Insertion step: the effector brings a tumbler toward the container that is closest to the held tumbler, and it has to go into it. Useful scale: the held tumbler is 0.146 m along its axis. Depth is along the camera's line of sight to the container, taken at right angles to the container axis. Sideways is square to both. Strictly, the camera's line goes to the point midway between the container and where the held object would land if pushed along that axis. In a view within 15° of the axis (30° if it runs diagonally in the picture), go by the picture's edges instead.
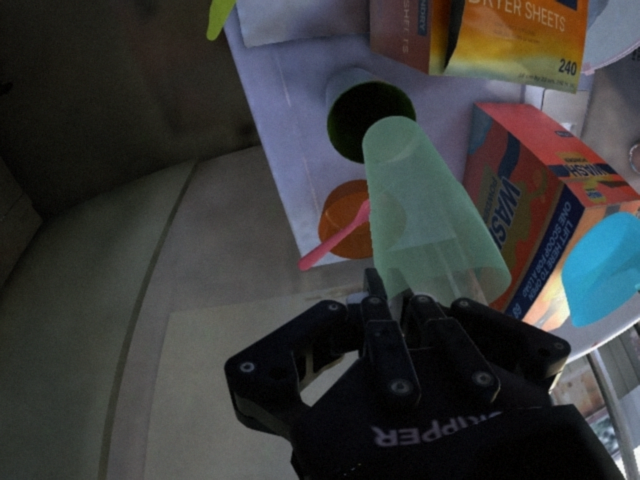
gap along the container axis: 8.1 mm
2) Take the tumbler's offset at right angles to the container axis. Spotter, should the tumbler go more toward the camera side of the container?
Yes
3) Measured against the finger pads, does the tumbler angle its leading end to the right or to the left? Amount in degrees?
4.6 degrees left
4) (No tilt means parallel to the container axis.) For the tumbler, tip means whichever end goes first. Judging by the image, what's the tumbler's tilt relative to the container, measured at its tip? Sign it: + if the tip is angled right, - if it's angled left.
6.3°
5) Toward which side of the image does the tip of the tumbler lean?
Right
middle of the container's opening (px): [372, 124]
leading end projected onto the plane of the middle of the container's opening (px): [390, 137]
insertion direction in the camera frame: [-0.07, -0.70, 0.71]
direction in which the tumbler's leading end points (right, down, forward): [-0.06, -0.81, 0.58]
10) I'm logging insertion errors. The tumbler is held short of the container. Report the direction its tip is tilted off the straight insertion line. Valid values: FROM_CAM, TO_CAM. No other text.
TO_CAM
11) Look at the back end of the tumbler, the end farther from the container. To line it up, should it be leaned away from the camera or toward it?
Toward it
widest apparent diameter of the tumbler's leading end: 61 px
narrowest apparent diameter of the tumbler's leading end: 48 px
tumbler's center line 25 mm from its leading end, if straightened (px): [401, 155]
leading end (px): [392, 141]
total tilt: 10.2 degrees
